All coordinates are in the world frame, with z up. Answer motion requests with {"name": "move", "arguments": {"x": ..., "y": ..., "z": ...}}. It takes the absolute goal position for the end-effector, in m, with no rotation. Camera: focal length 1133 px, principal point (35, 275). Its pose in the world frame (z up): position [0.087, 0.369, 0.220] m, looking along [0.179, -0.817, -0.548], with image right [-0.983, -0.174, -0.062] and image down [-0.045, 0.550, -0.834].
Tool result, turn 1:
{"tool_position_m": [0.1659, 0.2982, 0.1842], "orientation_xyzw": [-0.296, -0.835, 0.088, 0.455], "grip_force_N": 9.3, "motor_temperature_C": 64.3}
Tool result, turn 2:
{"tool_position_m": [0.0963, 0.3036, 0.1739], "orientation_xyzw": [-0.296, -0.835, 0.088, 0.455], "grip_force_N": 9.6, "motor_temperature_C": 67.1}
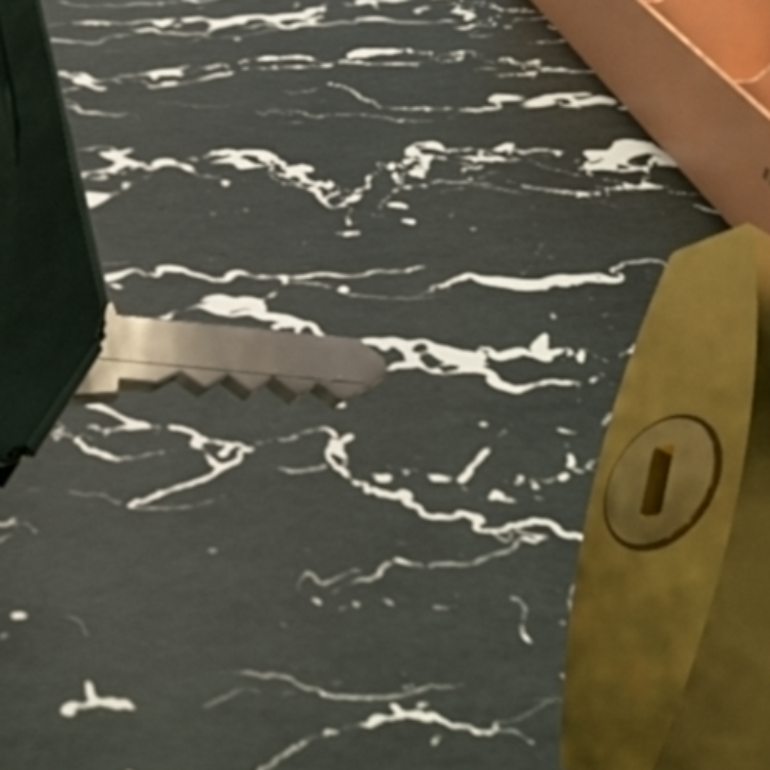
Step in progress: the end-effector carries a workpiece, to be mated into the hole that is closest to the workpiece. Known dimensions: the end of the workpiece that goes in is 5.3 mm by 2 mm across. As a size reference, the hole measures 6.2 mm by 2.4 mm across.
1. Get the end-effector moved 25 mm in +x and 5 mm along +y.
{"name": "move", "arguments": {"x": 0.1213, "y": 0.3086, "z": 0.1739}}
